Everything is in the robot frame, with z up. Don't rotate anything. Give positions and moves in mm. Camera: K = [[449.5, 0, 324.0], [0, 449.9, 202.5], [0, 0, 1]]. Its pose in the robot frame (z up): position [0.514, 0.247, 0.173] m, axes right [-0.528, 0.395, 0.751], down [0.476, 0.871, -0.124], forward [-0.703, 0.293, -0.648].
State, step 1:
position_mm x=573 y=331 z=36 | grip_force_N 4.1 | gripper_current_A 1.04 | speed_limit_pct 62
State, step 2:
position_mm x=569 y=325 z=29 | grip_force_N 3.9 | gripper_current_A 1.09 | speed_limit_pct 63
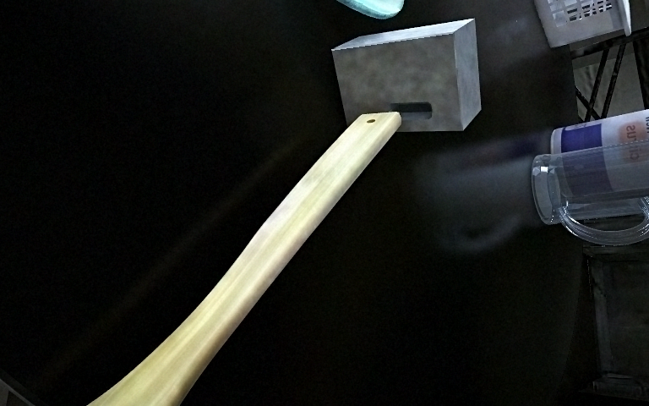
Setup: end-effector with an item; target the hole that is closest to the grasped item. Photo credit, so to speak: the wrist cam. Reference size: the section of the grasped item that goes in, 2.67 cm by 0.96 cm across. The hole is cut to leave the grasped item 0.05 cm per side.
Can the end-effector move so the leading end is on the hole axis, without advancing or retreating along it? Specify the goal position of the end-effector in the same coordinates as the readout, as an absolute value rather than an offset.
x=569 y=327 z=43

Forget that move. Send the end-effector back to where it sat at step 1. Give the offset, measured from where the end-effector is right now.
x=4 y=6 z=7

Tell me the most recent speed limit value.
63%

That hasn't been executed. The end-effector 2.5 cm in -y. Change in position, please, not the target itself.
x=0 y=-25 z=0
